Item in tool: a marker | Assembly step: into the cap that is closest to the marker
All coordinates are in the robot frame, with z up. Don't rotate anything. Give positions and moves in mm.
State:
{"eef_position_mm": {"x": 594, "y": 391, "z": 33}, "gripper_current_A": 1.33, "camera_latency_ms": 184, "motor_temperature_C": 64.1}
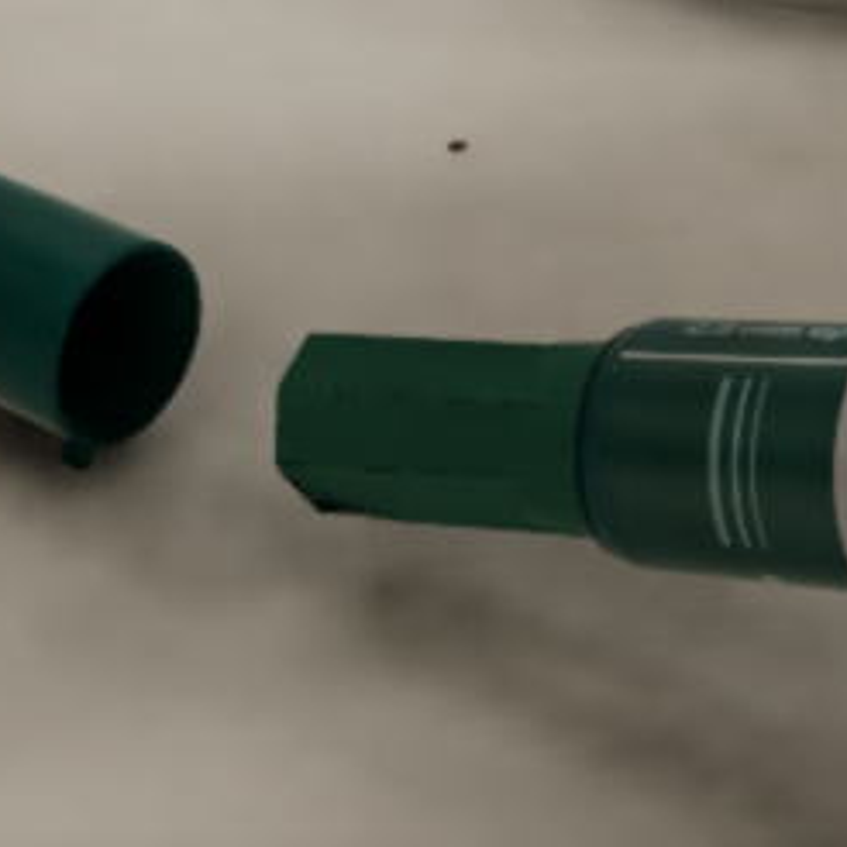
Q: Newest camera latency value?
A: 184 ms
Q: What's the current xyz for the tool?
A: {"x": 594, "y": 391, "z": 33}
